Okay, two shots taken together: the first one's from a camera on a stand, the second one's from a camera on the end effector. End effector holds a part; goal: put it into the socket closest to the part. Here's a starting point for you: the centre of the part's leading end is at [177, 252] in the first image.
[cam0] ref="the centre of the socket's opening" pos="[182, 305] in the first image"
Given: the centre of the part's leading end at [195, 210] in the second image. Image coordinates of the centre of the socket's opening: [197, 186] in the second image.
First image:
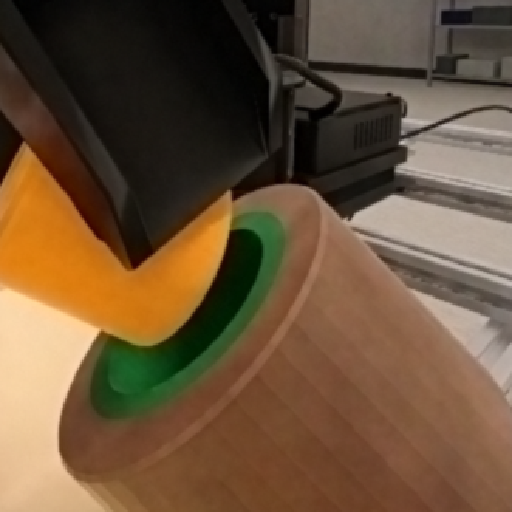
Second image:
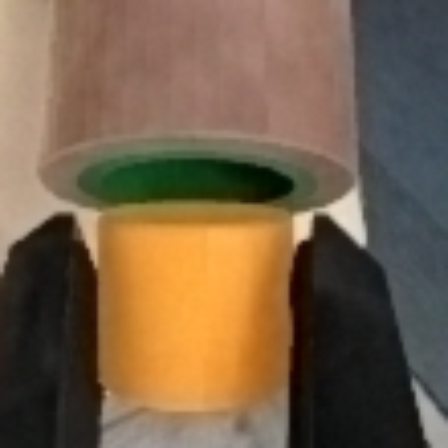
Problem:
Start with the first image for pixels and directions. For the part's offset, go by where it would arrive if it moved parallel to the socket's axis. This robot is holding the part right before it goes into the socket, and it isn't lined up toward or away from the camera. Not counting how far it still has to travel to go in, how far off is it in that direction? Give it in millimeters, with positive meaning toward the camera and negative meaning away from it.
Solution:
-1.7 mm

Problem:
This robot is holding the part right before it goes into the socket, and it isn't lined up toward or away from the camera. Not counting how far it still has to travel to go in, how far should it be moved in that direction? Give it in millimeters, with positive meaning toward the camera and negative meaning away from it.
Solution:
+1.7 mm

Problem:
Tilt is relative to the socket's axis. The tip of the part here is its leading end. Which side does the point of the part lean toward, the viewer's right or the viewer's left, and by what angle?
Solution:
The viewer's right, 20°

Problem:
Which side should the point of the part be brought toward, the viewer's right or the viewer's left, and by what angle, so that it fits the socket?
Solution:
The viewer's left, 20°

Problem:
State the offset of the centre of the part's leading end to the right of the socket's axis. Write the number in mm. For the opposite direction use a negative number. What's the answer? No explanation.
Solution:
4.5

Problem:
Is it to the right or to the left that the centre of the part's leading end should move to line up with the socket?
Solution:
left

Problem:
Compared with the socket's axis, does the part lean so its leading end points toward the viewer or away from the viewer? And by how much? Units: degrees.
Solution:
7° away

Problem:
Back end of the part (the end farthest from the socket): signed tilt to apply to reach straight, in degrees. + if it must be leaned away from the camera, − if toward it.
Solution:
7°

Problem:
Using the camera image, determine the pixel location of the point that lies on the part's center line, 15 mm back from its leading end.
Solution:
[81, 206]

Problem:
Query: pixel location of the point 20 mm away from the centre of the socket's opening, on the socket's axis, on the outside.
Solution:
[78, 196]

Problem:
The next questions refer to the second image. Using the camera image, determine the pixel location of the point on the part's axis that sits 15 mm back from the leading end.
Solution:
[195, 316]

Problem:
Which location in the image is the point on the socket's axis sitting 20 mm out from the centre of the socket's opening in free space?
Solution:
[195, 324]

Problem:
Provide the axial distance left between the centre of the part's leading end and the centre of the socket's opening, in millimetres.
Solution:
4.8

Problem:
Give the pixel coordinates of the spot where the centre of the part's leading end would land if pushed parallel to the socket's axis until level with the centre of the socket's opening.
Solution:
[195, 177]

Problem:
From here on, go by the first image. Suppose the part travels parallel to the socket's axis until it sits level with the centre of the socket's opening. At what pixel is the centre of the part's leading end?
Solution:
[201, 277]

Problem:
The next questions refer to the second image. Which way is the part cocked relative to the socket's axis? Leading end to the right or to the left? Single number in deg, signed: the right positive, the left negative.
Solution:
-1

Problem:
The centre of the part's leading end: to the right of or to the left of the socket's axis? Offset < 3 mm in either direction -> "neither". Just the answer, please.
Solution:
neither
